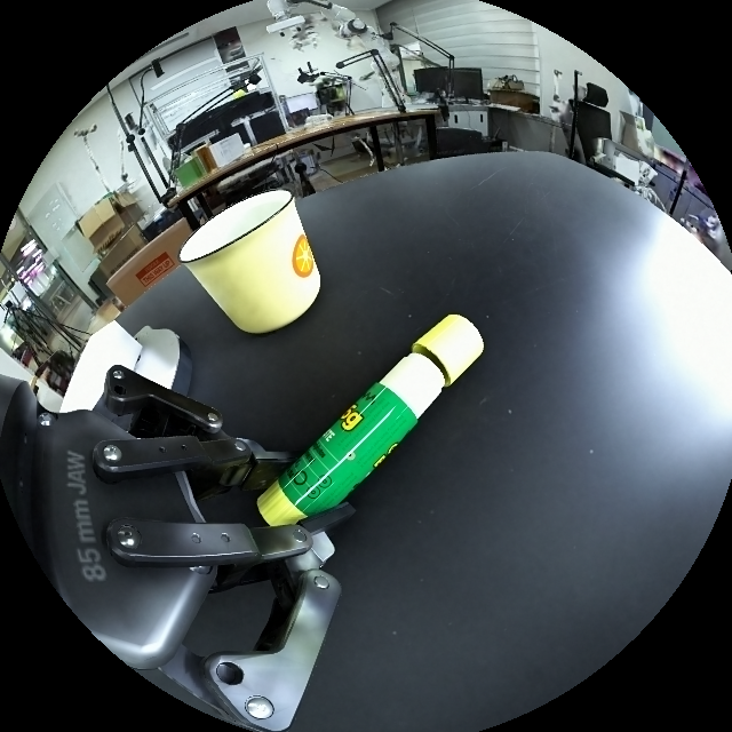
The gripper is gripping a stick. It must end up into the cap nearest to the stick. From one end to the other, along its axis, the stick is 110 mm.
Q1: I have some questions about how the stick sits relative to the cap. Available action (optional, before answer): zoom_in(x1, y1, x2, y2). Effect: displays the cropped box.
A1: zoom_in(260, 280, 520, 540)
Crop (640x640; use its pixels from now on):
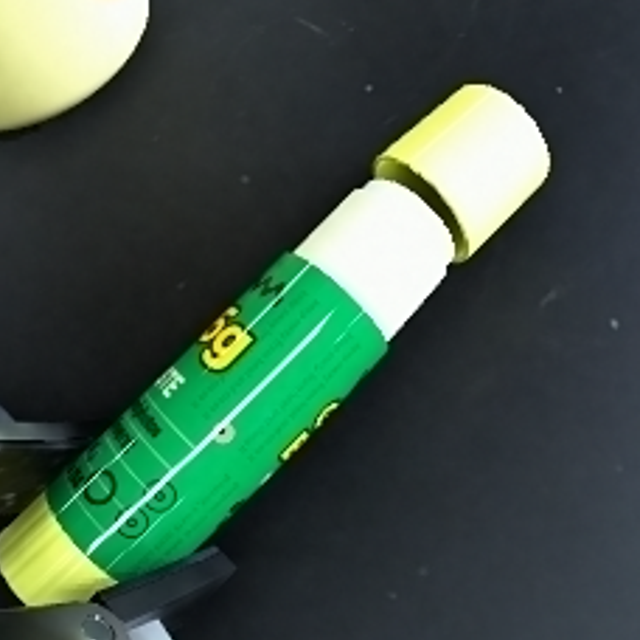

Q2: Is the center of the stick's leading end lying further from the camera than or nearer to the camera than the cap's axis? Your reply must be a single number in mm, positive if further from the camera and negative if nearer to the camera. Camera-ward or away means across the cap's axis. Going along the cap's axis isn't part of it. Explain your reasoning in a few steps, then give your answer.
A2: Leading end at (410, 220), cap at (418, 211)
Gap along the axis ≈ 3.7 mm
Pushed straight in, it lands at (422, 209)
Its miss has a component of 3.3 px nearer to the camera
Scale that way ≈ 1.77 px/mm
Offset = 3.3 / 1.77 = 1.9 mm
Final answer: -1.9
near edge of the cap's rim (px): (438, 193)
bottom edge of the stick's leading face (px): (451, 259)
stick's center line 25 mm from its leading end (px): (335, 302)
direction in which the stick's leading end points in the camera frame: [0.69, -0.68, 0.24]
